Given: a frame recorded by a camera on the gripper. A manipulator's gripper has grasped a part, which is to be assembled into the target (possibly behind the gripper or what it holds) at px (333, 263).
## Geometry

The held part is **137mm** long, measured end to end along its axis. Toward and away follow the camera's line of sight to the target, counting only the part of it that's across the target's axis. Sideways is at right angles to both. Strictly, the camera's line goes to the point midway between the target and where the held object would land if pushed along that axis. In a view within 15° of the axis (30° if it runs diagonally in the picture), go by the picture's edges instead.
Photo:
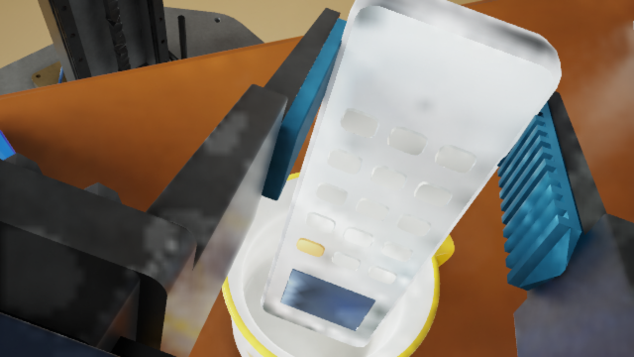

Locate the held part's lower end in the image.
(314, 318)
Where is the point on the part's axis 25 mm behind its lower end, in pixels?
(329, 288)
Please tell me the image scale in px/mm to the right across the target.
2.2
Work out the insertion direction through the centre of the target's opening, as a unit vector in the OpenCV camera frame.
[-0.17, 0.51, 0.84]
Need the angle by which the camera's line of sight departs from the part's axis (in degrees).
29
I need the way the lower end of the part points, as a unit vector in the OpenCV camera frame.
[-0.22, 0.64, 0.73]
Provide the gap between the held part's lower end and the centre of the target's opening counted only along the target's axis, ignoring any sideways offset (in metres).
0.0172
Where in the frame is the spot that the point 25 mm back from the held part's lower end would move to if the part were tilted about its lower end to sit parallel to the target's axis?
(325, 299)
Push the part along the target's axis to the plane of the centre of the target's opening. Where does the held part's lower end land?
(307, 330)
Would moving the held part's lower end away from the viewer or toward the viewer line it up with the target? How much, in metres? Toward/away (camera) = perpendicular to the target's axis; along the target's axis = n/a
0.0327 m away
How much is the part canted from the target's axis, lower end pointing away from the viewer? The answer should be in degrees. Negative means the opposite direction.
-10
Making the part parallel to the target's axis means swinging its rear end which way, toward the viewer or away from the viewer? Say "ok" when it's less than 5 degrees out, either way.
Toward
